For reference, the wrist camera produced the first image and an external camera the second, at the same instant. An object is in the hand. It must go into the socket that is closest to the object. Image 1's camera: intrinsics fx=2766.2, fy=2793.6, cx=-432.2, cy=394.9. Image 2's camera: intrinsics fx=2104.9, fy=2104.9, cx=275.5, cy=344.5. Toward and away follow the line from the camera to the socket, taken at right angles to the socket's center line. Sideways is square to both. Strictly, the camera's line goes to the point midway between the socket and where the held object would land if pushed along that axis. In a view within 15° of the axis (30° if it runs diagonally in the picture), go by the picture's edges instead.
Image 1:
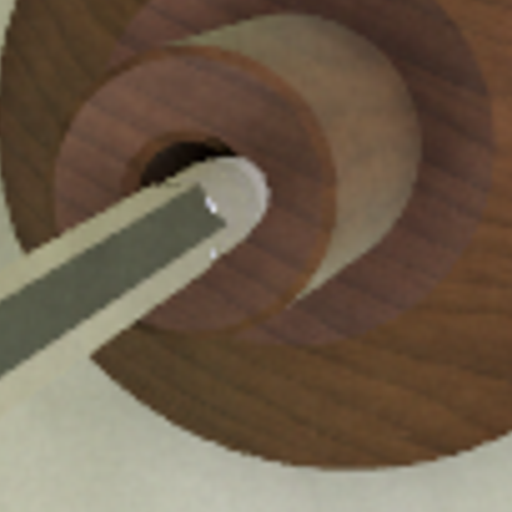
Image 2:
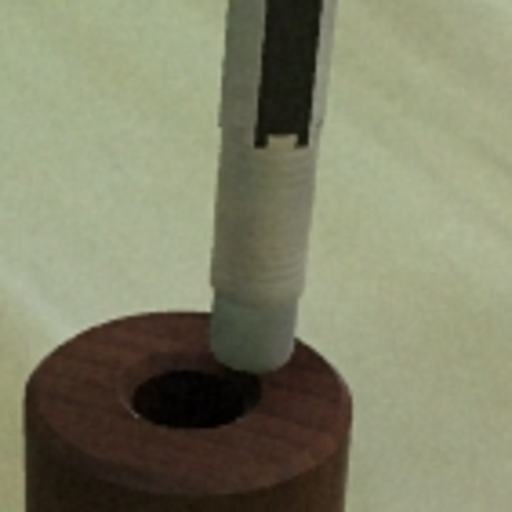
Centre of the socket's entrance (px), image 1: [185, 195]
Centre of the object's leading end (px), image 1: [232, 193]
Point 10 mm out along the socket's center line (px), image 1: [154, 210]
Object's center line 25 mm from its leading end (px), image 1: [161, 238]
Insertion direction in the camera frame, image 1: [0.46, -0.19, 0.87]
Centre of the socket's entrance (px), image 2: [189, 388]
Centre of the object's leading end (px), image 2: [250, 355]
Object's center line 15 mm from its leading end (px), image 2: [266, 185]
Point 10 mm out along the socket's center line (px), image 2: [193, 278]
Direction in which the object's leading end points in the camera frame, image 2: [-0.08, 0.85, 0.53]
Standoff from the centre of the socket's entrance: 2.7 mm
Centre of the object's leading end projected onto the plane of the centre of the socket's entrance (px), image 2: [249, 383]
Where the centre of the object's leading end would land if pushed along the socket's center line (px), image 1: [239, 189]
